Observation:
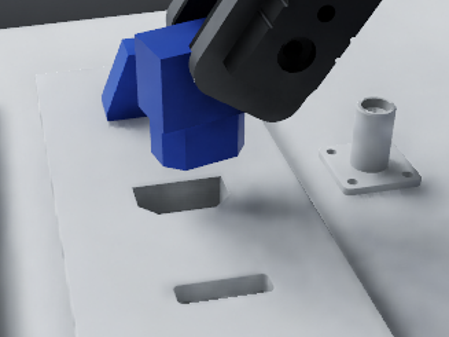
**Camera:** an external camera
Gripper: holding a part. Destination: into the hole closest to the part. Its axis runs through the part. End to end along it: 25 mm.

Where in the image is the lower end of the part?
[201, 152]
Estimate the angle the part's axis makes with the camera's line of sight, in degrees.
57
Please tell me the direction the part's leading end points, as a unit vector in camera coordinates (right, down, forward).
[0.07, 0.84, 0.54]
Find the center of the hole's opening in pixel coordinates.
[182, 195]
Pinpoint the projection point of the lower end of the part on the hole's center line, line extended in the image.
[181, 155]
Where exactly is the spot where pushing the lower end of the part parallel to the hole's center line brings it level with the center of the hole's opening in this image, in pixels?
[201, 192]
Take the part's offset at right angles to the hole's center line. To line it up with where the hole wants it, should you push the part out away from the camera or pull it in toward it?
Pull in
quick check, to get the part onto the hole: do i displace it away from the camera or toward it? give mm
toward the camera, 1.1 mm
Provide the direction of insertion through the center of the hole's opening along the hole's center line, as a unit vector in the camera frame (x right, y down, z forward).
[0.06, 0.84, 0.54]
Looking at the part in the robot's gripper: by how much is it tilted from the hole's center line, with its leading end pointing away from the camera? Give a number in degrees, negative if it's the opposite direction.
0
